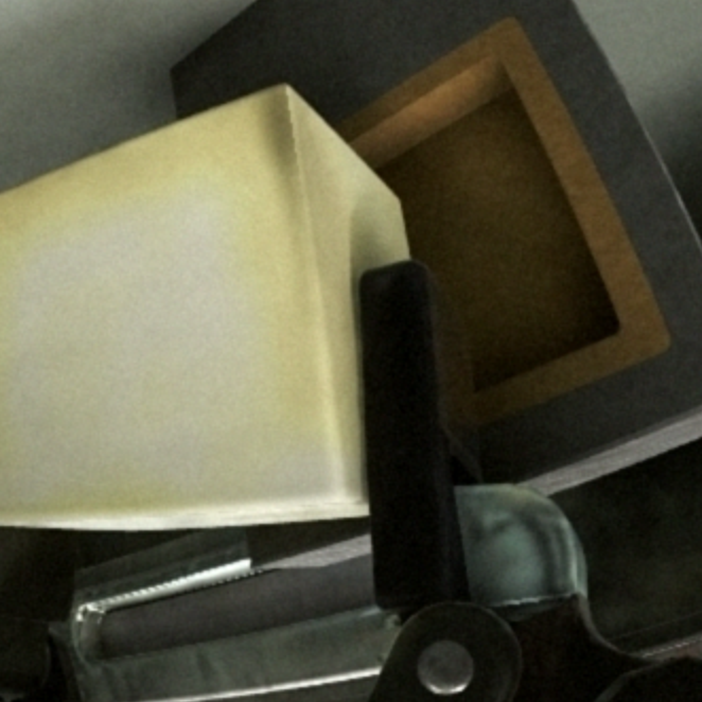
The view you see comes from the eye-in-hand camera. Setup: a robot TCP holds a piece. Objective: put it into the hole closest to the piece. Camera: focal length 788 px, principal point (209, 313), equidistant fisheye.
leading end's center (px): (260, 377)
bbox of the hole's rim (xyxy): [236, 48, 621, 470]
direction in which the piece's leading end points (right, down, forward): [0.52, 0.21, 0.83]
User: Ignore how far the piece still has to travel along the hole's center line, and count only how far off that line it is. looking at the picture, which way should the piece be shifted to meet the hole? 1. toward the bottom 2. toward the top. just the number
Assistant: 2
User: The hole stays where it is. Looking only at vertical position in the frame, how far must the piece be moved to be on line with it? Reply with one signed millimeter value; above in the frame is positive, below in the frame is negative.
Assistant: +24.2 mm
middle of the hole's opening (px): (397, 260)
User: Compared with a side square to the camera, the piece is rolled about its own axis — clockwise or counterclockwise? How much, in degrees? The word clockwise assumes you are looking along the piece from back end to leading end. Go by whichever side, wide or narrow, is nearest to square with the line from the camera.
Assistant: counterclockwise, 24°
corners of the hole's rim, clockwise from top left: (236, 214), (500, 48), (621, 329), (285, 470)
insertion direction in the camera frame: [0.69, 0.23, 0.69]
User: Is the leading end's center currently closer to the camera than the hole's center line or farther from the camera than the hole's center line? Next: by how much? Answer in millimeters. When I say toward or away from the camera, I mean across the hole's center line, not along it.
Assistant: farther, 10.2 mm
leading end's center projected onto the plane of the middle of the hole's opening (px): (294, 386)
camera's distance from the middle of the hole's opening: 12.2 cm
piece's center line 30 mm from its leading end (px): (146, 342)
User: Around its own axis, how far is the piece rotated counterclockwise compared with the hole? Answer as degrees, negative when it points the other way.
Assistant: -10
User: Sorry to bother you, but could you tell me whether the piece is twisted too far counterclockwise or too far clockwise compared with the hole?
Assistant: Clockwise
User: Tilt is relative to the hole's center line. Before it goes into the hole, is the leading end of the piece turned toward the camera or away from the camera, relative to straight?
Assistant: away
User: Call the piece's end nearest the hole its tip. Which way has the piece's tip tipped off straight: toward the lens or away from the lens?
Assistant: Away from the lens, by 13°.
